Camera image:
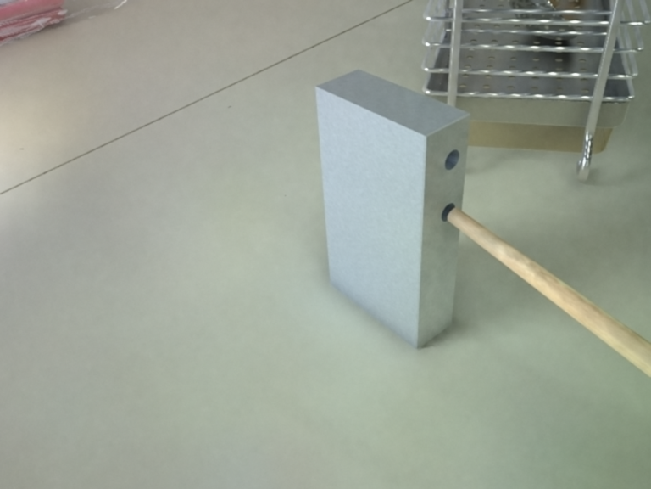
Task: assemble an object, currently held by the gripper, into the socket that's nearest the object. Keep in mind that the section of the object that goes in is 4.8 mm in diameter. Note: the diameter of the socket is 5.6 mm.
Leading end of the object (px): [452, 213]
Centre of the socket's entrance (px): [448, 212]
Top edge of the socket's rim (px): [453, 203]
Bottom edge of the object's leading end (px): [447, 220]
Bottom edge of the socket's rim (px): [443, 221]
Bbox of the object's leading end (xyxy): [446, 207, 457, 220]
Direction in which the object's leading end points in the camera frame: [-0.65, -0.57, 0.50]
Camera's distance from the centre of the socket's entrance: 17.3 cm
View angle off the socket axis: 59°
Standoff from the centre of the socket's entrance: 3 mm
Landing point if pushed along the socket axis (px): [444, 209]
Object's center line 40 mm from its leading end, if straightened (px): [586, 286]
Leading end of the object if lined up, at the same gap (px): [455, 216]
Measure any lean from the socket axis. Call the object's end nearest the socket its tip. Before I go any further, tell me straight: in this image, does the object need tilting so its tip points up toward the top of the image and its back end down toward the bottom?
No
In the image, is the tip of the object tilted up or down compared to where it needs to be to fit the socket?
up
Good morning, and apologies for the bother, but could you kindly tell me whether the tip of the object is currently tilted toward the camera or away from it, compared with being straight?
Toward
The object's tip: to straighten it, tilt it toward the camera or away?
Away, by 8°.
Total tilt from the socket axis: 10°
